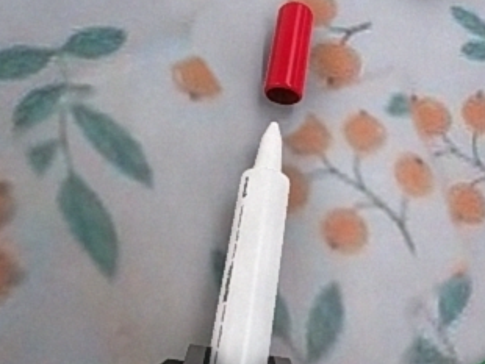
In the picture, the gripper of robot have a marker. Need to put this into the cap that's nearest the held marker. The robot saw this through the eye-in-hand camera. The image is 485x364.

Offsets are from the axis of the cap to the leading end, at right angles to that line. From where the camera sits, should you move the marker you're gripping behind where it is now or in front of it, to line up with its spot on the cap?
Behind
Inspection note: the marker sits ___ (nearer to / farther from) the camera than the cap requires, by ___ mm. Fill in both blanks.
Nearer to, 2 mm
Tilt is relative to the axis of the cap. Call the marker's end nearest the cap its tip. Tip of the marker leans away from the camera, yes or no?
Yes
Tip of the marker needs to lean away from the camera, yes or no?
No
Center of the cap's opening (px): [282, 96]
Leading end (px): [274, 124]
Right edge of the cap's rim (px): [299, 99]
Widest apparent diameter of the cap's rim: 33 px
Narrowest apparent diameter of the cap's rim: 16 px
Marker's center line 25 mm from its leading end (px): [266, 178]
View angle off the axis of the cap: 62°
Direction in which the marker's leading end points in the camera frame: [0.12, -0.91, 0.40]
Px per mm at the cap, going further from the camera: 1.2
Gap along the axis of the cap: 13 mm
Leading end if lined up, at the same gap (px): [277, 127]
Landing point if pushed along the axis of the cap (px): [279, 92]
